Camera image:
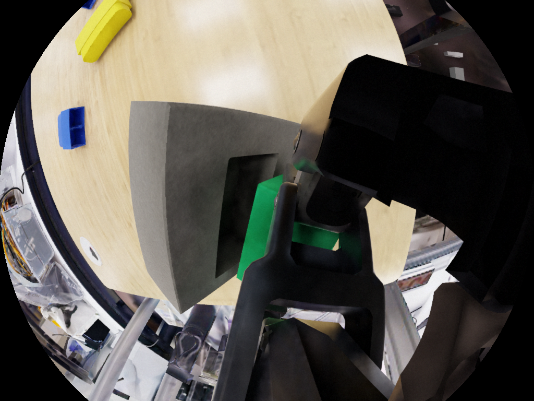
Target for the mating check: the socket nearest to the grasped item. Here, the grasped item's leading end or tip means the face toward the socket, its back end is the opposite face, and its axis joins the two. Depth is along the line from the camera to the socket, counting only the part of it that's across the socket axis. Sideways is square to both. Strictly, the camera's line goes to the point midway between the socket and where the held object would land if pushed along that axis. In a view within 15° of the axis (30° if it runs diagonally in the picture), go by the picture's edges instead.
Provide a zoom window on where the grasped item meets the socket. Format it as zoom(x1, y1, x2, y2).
zoom(150, 150, 380, 380)
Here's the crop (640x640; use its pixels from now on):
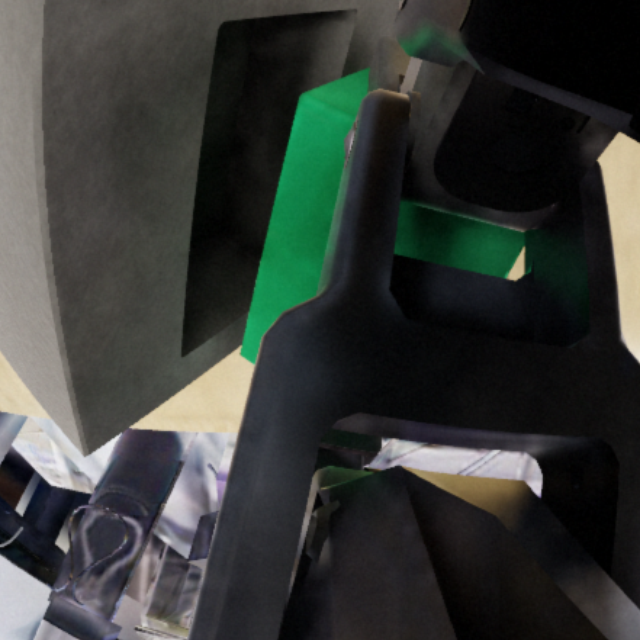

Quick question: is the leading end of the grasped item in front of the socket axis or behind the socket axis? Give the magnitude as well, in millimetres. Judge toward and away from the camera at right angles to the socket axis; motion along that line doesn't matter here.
14 mm behind

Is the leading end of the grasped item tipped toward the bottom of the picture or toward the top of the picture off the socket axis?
Down

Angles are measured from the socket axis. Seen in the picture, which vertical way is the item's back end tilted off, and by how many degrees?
Up, 2°

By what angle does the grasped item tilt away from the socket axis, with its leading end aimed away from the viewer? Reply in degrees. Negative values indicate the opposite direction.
-4
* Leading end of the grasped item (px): (306, 217)
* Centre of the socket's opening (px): (263, 193)
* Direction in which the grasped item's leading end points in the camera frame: [-0.84, -0.41, 0.36]
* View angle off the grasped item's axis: 71°
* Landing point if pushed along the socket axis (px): (290, 208)
